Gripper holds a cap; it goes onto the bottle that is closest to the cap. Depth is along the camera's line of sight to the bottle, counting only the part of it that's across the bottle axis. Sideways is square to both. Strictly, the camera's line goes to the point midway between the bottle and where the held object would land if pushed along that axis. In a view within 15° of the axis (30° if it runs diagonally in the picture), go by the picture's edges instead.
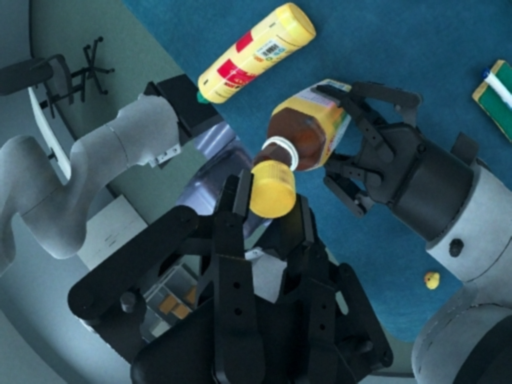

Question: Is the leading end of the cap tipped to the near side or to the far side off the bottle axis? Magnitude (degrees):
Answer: Far side, 16.2°

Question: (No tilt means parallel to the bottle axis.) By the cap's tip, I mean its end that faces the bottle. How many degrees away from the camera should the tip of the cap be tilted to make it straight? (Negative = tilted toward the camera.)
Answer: -16.2°

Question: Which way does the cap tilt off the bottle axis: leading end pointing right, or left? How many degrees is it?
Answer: Left, 21.4°

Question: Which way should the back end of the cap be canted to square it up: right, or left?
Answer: It should be canted left.

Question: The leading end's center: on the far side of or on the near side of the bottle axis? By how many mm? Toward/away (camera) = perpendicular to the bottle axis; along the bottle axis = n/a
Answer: Near side, 6.6 mm

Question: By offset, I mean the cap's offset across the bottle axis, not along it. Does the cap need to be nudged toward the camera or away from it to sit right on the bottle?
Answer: Away from it
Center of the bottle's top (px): x=266, y=168
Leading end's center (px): x=270, y=180
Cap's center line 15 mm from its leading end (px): x=270, y=195
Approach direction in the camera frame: [0.51, -0.56, 0.65]
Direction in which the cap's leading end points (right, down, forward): [0.07, -0.63, 0.78]
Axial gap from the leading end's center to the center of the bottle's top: 12.2 mm
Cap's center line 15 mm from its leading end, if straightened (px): x=258, y=193
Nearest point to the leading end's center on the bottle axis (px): x=257, y=178
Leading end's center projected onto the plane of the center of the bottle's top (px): x=279, y=170
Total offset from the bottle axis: 9.7 mm
